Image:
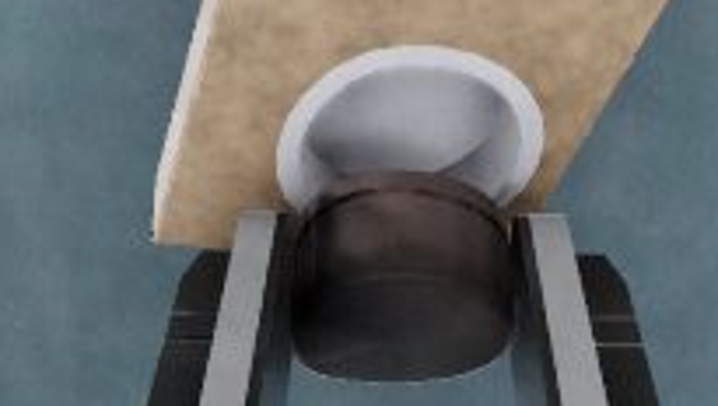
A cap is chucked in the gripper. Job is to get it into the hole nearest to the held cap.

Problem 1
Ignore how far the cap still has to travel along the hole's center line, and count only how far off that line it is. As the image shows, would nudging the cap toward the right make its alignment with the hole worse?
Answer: No
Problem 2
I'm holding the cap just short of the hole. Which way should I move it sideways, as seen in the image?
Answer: Right.
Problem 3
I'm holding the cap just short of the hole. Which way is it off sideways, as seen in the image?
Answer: Left.
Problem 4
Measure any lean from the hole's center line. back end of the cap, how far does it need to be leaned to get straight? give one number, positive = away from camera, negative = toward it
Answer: -6°
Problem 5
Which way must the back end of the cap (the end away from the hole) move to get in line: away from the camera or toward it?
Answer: Toward it
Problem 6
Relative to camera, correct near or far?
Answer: Near
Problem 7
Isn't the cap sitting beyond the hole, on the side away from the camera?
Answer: Yes
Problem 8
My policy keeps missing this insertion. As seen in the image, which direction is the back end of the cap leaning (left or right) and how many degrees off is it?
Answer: Left, 8 degrees
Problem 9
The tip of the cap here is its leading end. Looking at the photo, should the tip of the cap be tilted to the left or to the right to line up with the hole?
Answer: To the left.
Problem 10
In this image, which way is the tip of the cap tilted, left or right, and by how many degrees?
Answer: Right, 8 degrees
